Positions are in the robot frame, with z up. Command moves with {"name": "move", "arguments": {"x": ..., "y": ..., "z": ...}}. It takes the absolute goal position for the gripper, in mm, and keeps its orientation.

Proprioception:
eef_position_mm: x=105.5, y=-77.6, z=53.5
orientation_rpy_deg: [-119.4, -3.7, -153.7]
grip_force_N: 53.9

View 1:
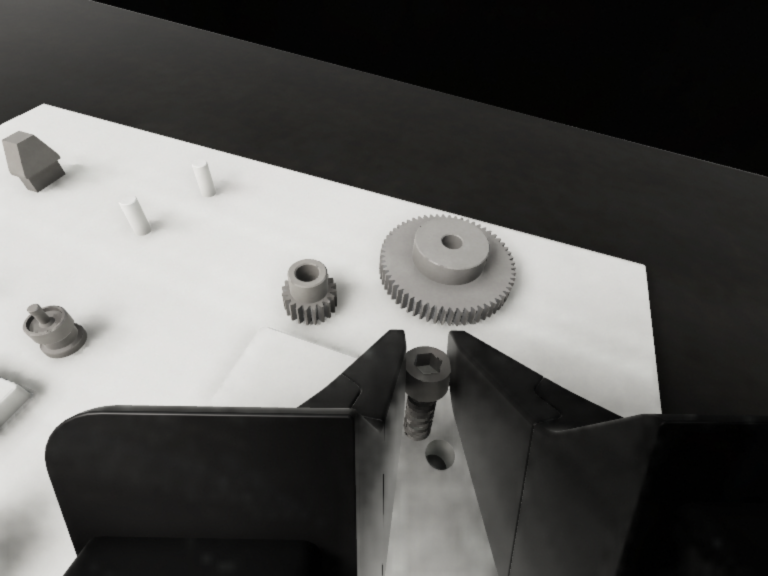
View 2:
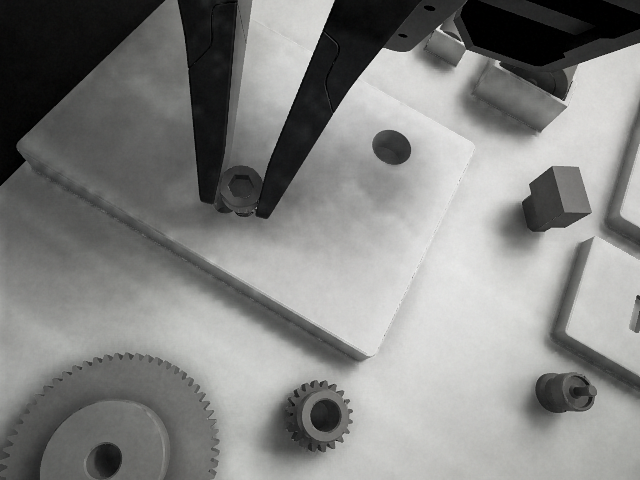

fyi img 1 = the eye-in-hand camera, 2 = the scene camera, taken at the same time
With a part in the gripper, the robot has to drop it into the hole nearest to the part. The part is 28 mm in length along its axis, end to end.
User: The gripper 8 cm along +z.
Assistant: {"name": "move", "arguments": {"x": 105.5, "y": -77.6, "z": 133.5}}
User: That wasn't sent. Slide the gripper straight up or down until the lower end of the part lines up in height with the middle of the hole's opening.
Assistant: {"name": "move", "arguments": {"x": 105.5, "y": -77.6, "z": 44.1}}
